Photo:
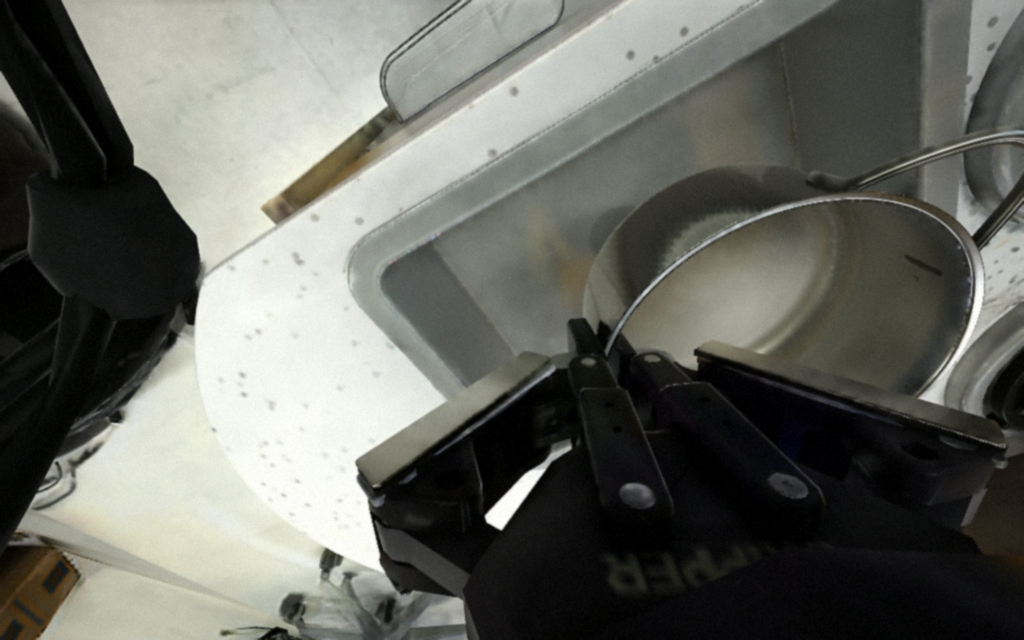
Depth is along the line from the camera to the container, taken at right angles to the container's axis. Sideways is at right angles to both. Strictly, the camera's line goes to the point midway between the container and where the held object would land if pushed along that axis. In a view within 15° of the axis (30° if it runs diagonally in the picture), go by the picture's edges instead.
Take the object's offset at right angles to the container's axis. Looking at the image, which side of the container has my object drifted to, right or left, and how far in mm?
Right, 16.9 mm
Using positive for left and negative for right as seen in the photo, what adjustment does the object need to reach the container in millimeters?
+16.9 mm
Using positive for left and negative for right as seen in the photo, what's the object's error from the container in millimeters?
-16.9 mm
